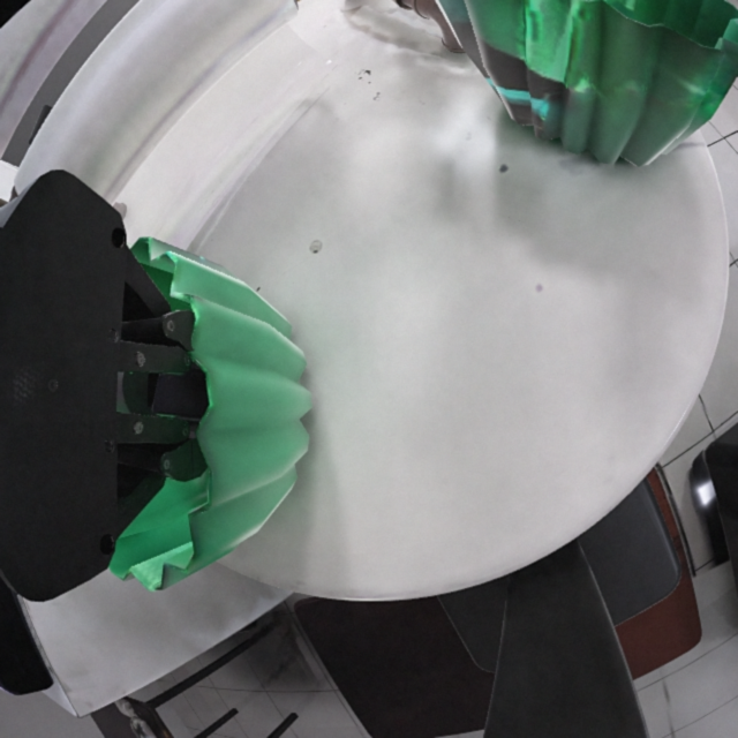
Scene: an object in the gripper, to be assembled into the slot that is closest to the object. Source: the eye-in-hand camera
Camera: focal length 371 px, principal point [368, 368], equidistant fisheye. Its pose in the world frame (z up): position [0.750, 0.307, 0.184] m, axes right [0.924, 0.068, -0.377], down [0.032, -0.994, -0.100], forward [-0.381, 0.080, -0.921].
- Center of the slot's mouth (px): [155, 384]
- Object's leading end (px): [158, 394]
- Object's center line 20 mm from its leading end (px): [188, 396]
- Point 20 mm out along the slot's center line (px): [180, 385]
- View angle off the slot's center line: 35 deg
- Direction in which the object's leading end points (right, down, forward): [-0.97, 0.00, 0.24]
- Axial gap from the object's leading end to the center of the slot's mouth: 3 mm
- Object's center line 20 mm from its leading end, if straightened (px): [183, 396]
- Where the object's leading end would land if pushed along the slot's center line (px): [155, 394]
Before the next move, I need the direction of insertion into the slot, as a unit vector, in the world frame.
[-1.00, -0.04, 0.00]
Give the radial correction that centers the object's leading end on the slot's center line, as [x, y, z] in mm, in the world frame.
[-0.2, 4.5, 0.5]
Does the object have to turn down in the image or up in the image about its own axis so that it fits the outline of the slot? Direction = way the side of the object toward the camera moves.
Down
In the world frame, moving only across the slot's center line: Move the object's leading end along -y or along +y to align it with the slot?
+y
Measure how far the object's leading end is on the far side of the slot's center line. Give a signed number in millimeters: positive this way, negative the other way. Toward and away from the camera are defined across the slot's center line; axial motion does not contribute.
0
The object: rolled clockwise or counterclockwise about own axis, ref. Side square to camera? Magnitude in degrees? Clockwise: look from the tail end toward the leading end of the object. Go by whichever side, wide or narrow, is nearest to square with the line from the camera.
12 deg clockwise
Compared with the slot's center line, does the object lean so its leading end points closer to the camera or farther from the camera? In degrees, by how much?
8 deg closer
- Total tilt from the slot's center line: 8 deg
